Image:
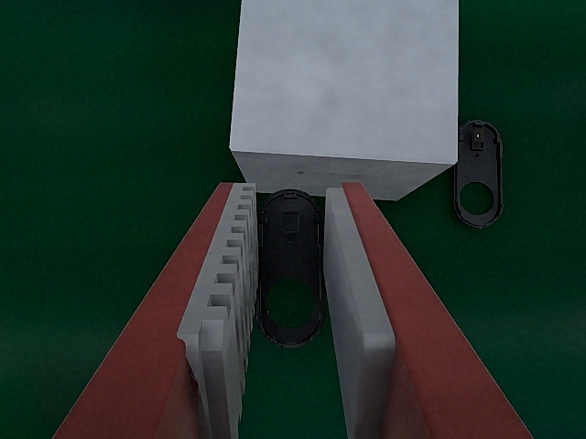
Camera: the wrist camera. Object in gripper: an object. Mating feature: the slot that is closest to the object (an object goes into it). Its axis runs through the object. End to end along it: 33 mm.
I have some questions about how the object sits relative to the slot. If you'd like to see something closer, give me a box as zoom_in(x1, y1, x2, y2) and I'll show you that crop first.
zoom_in(100, 40, 430, 370)
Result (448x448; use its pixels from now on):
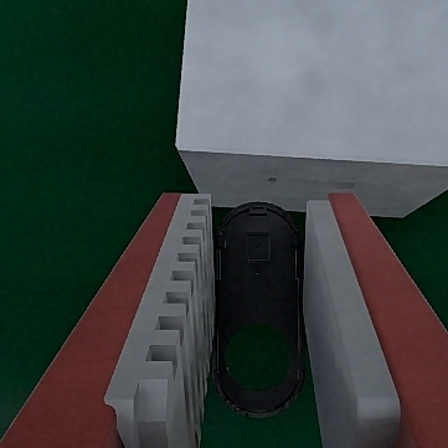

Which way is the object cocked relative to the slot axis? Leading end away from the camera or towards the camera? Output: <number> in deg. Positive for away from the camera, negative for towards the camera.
-2

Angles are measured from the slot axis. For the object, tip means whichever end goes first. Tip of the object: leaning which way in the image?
Left

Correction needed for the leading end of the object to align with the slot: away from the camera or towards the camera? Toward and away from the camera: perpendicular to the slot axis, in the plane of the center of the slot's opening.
Away

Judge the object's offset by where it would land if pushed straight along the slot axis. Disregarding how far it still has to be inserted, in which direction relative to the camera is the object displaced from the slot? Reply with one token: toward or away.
toward

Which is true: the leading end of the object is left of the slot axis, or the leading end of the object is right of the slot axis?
Left

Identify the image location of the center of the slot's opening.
(311, 184)

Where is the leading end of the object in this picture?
(258, 201)

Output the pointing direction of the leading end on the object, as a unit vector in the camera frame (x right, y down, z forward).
[0.00, -0.99, 0.10]

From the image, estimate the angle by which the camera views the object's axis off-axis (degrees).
80 degrees

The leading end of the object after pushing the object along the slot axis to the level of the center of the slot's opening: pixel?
(260, 168)

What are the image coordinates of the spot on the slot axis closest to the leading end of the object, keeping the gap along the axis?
(309, 214)

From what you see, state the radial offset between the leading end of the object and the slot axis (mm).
11.7 mm
